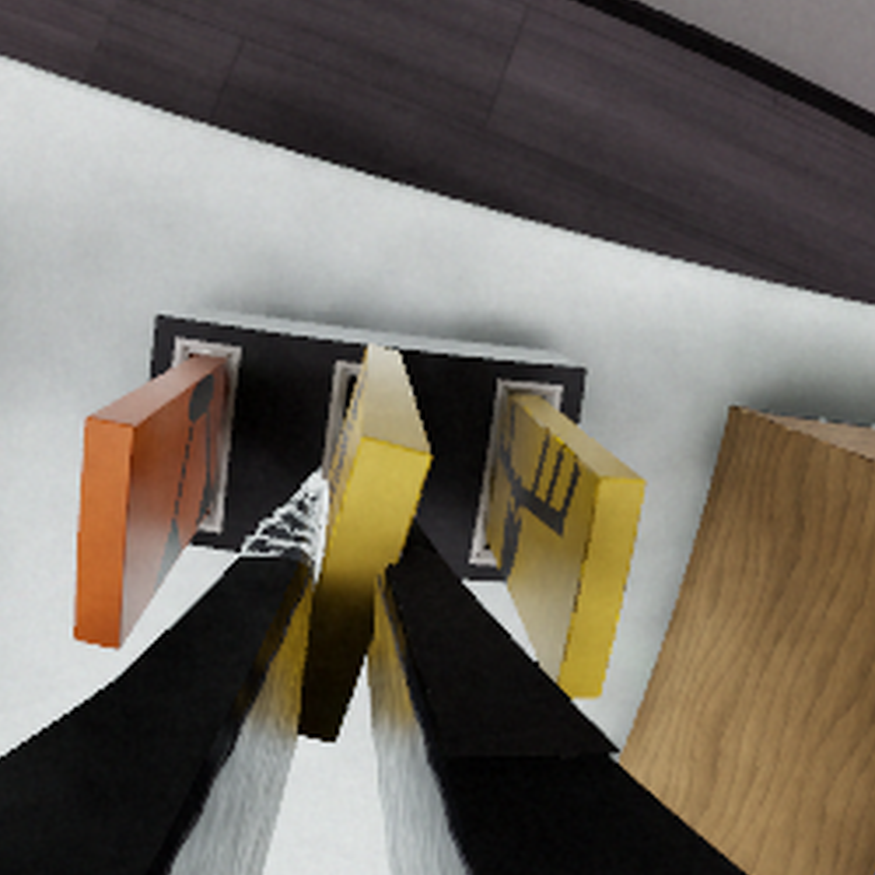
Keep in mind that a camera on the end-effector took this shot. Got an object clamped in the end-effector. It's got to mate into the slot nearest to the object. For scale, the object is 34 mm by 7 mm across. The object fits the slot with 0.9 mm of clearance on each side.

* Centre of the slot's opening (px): (357, 461)
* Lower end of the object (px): (361, 424)
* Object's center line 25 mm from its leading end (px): (359, 451)
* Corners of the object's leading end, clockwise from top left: (368, 342), (400, 352), (354, 503), (322, 494)
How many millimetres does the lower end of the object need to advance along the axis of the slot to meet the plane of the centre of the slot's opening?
Hard to tell when looking along the axis: roughly 0 to 15 mm. A side view would settle it.
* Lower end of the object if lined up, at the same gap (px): (357, 461)
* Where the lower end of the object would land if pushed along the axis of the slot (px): (361, 424)
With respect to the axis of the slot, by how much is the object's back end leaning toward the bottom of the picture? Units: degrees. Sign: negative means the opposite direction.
-1
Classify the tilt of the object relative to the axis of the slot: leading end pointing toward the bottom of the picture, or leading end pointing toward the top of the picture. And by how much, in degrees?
Down, 1 degree
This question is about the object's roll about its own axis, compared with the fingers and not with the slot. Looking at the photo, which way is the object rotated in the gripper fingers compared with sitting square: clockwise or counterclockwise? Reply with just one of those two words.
clockwise
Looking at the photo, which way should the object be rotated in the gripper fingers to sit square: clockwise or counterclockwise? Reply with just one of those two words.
counterclockwise
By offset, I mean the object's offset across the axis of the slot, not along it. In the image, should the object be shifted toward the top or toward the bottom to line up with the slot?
Toward the bottom
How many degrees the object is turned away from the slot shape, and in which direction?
9° clockwise
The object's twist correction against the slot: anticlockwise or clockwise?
The twist correction is anticlockwise.
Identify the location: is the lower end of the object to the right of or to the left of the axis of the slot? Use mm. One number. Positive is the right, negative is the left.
0.9
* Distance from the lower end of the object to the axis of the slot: 8.1 mm
